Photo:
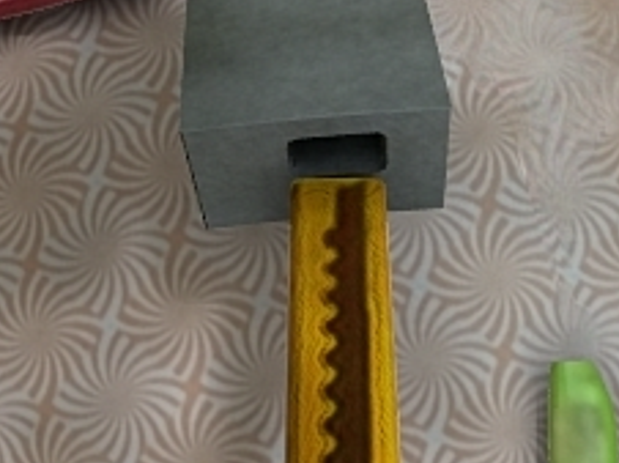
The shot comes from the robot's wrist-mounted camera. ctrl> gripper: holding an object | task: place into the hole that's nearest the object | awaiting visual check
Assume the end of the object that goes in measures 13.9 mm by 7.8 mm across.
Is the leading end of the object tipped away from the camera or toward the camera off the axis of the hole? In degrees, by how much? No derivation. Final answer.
away, 3.1 degrees
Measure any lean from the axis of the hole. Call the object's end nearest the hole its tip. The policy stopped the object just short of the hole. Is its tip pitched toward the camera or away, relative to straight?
Its tip is pitched away from the camera.
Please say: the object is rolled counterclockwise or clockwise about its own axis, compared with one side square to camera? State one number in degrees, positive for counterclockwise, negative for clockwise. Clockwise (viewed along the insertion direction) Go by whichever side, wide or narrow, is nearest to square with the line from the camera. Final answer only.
-0.2
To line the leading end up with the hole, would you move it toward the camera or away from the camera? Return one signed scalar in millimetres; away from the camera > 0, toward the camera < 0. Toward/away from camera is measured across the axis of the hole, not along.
-5
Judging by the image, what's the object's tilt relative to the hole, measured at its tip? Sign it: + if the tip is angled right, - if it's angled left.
3.3°
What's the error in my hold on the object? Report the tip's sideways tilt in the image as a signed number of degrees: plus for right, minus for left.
3.3°
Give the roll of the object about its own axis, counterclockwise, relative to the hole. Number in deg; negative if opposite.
-2.3
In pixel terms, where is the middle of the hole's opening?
(337, 155)
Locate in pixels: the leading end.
(337, 192)
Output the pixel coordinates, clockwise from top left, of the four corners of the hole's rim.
(285, 140), (387, 131), (387, 171), (290, 179)
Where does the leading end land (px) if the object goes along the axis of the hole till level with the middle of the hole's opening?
(336, 179)
